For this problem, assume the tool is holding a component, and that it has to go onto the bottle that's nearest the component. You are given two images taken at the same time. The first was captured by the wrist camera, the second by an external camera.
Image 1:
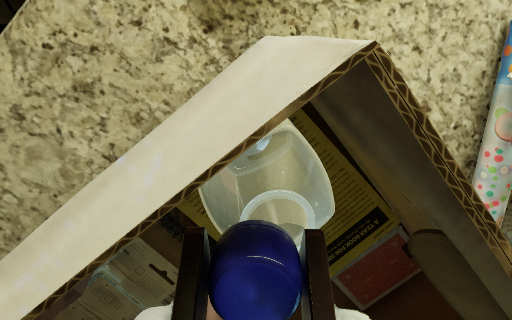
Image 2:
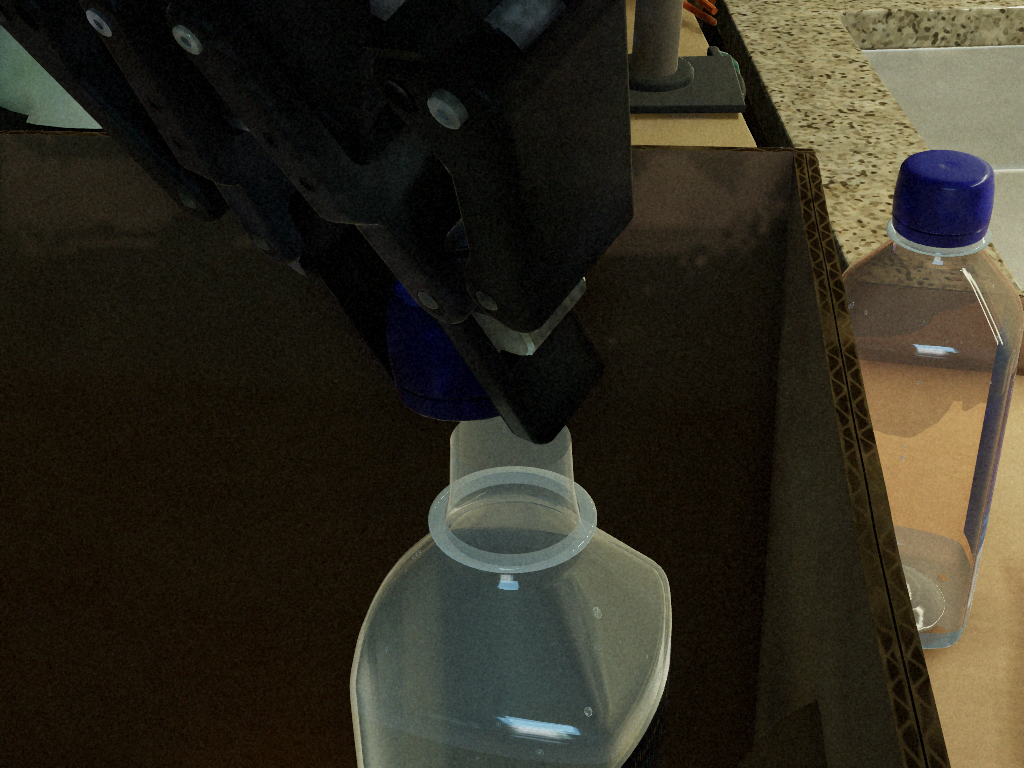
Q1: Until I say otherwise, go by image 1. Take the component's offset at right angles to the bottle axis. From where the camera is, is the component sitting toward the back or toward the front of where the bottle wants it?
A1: front
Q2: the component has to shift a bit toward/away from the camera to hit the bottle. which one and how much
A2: away, 5.2 mm
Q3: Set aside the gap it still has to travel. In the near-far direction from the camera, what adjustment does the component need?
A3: Move it farther from the camera.
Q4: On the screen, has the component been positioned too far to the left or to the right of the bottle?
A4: It has been positioned too far to the left.
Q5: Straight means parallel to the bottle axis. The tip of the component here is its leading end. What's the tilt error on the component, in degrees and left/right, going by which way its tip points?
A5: 6° right
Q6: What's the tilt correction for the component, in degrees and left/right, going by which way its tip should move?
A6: 6° left
